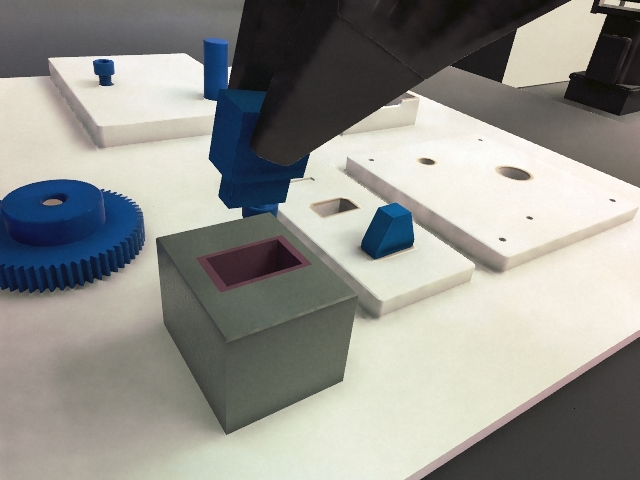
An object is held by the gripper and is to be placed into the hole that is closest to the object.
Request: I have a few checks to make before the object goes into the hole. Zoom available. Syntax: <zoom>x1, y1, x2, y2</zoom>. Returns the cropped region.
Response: <zoom>140, 120, 340, 320</zoom>
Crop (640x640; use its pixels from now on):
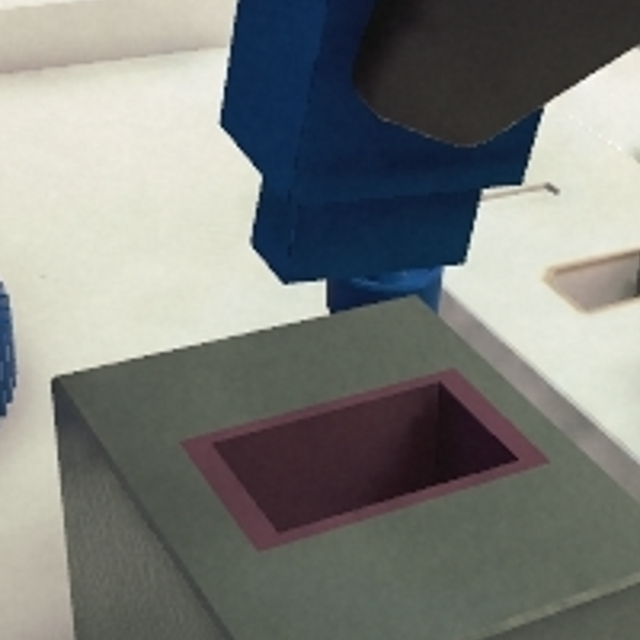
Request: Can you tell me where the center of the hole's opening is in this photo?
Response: (365, 451)
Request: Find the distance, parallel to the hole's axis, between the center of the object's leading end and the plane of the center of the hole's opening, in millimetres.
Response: 20.6 mm
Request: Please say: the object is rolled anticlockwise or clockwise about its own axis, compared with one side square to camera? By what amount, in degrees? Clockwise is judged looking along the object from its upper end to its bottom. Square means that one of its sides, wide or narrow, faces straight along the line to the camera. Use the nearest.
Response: 35.4° anticlockwise
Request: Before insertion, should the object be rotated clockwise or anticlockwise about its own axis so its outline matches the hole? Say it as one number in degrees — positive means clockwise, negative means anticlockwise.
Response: +2.3
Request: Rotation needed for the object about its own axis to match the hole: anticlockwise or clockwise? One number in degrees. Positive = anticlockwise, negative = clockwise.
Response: -2.3
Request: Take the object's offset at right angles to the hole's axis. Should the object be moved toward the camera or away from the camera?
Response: away from the camera
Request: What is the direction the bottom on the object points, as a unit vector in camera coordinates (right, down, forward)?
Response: [-0.27, 0.80, 0.54]
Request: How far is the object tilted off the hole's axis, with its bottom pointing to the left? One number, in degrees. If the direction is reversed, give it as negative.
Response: +9.7
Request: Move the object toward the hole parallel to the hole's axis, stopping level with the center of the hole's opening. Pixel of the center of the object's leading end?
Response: (348, 458)
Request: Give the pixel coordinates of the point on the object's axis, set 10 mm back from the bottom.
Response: (379, 137)
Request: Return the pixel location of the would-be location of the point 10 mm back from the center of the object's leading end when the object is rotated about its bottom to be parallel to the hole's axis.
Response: (356, 131)
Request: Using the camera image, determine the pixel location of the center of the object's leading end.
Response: (353, 247)
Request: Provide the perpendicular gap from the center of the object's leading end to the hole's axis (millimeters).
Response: 1.9
